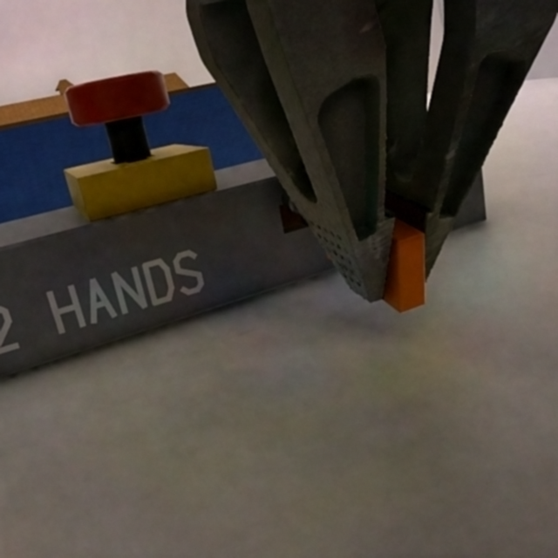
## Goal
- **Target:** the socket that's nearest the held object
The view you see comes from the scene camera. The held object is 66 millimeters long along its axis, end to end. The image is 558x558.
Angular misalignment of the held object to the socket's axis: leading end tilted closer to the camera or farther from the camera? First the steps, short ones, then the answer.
Leading end at (292, 195)
50 mm back along its center line: (376, 250)
If it were straight, that would be at (375, 216)
The difference has a component of 12.0 px farther from the camera
At about 3.34 px/mm, that's 12.0 / 3.34 = 3.6 mm
Its rear end leans asin(3.6 / 50) = 4° that way, so its leading end points closer to the camera
So: Closer

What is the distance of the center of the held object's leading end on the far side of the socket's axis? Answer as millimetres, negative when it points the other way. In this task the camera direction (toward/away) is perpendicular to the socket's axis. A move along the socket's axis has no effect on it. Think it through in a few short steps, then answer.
Leading end at (292, 195), socket at (294, 216)
Gap along the axis ≈ 1.0 mm
Pushed straight in, it lands at (290, 195)
Its miss has a component of 9.4 px closer to the camera
Scale that way ≈ 2.8 px/mm
Offset = 9.4 / 2.8 = 3.4 mm
So: -3.4

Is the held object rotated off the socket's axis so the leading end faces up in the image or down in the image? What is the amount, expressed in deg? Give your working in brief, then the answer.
Leading end at (292, 195)
50 mm back along its center line: (376, 250)
If it were straight, that would be at (375, 216)
The difference has a component of 33.0 px down in the image
At about 4.01 px/mm, that's 33.0 / 4.01 = 8.2 mm
Its rear end leans asin(8.2 / 50) = 9° that way, so its leading end points up in the image
So: 9 degrees up

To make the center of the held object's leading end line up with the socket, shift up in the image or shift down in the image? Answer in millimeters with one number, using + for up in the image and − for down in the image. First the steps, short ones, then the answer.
Leading end at (292, 195), socket at (294, 216)
Gap along the axis ≈ 1.0 mm
Pushed straight in, it lands at (290, 195)
Its miss has a component of 19.2 px up in the image
Scale that way ≈ 3.13 px/mm
Offset = 19.2 / 3.13 = 6.1 mm
So: -6.1

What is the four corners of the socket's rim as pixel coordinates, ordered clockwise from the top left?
(278, 205), (304, 198), (309, 226), (284, 233)

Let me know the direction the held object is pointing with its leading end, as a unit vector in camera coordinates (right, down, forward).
[-0.41, -0.39, 0.82]

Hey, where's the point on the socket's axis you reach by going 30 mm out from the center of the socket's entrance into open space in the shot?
(339, 230)

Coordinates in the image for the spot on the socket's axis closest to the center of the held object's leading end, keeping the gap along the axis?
(295, 216)
